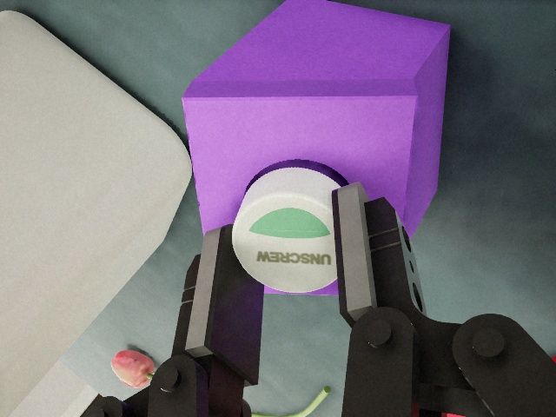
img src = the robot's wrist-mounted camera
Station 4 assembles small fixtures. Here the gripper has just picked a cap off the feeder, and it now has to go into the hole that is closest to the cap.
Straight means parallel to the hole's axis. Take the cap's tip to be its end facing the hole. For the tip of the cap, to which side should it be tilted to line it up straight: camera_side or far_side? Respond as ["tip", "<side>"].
["tip", "camera_side"]
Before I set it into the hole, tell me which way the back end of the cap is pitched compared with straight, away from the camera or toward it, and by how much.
Toward the camera by 3°
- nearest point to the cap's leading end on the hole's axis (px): [298, 218]
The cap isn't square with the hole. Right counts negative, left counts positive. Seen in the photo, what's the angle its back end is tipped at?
5°
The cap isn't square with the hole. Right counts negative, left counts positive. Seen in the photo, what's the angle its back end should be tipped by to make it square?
-5°
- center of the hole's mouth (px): [299, 209]
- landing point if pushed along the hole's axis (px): [298, 210]
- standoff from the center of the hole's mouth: 0.40 cm
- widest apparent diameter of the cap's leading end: 115 px
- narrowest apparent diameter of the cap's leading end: 96 px
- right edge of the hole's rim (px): [357, 215]
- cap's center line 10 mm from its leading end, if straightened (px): [295, 240]
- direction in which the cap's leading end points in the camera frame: [0.16, -0.51, 0.85]
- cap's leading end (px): [297, 218]
